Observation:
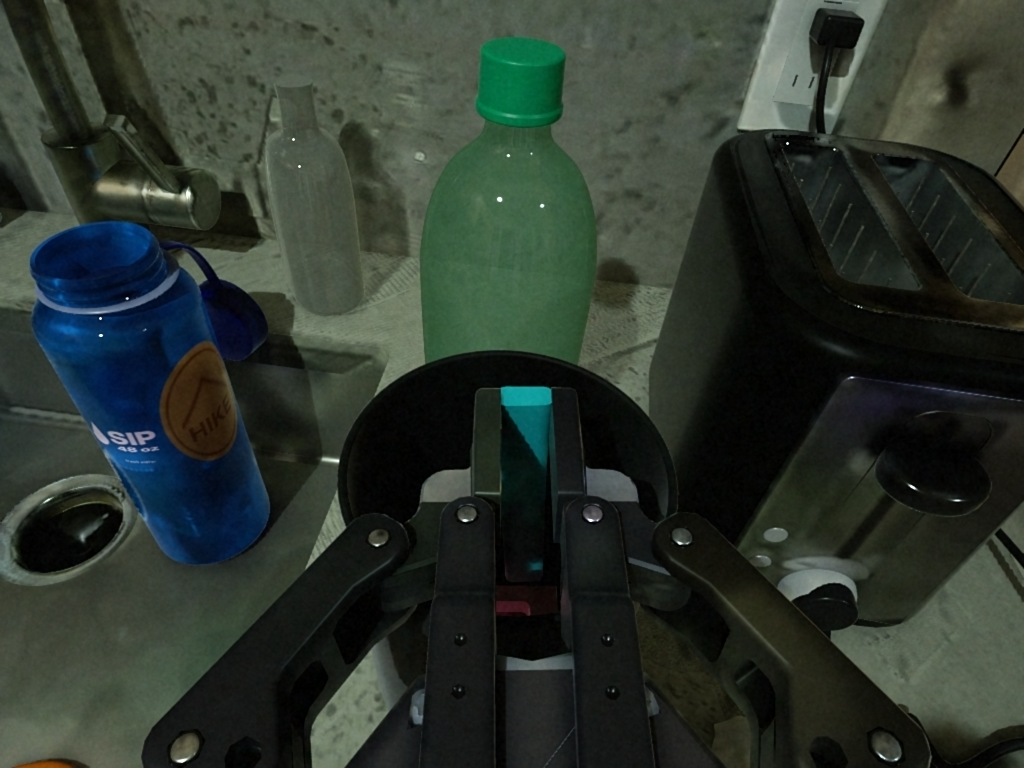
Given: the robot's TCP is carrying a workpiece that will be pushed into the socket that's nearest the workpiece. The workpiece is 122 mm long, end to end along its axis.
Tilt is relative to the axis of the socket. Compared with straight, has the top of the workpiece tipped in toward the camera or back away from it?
It has tipped 7 degrees in toward the camera.
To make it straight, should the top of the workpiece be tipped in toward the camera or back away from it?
It should be tipped 7 degrees back away from the camera.
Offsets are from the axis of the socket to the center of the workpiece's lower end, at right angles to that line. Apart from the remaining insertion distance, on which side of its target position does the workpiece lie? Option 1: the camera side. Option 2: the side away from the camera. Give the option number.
2
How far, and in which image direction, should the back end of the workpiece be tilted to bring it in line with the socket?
2° to the right
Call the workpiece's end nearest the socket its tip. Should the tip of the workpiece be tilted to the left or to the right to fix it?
The tip should be tilted to the left.
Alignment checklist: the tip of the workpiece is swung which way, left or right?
right
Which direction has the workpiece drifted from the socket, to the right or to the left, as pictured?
It has drifted to the right.
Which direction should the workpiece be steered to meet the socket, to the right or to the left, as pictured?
It should be steered to the left.
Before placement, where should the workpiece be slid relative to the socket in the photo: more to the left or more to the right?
It should be slid more to the left.
